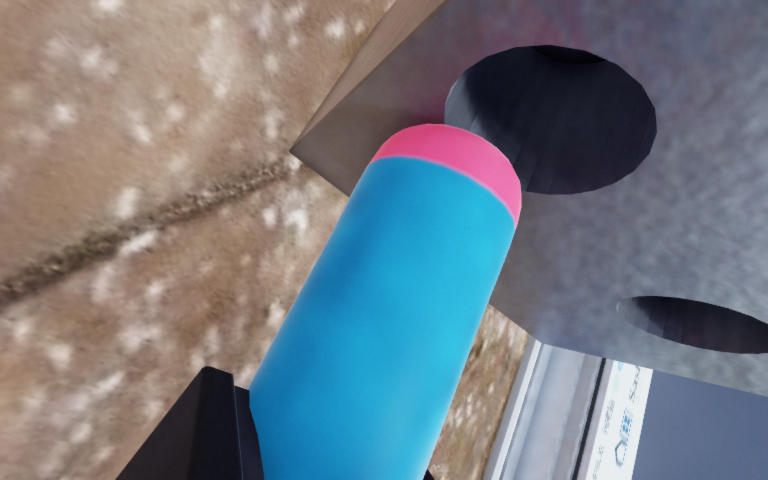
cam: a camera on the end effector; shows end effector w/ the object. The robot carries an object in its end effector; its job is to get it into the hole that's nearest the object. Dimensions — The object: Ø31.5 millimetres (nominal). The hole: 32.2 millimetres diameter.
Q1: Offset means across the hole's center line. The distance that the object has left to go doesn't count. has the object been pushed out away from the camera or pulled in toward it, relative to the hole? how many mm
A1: pushed out away from the camera, 13.5 mm
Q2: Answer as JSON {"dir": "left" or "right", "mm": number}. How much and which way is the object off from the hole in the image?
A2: {"dir": "left", "mm": 11.3}
